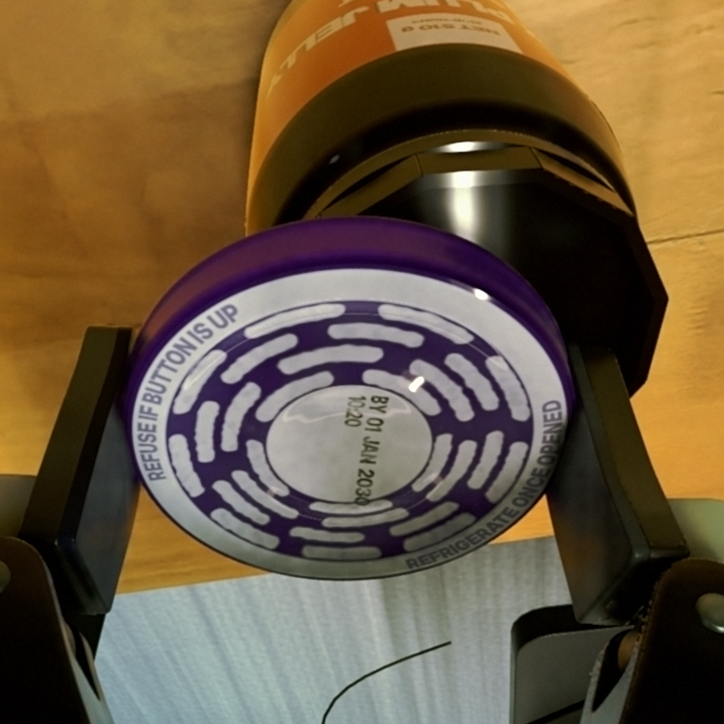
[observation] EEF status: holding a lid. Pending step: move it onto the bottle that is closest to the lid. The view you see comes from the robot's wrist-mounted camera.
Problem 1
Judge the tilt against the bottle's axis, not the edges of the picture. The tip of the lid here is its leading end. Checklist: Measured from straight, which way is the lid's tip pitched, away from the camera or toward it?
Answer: The tip is pitched 2° toward the camera.
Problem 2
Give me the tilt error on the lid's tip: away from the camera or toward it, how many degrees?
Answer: Toward the camera, 2°
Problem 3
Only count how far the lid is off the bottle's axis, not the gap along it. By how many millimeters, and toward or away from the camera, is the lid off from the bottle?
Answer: 3.6 mm away from the camera.
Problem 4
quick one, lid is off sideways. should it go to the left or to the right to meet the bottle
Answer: to the right
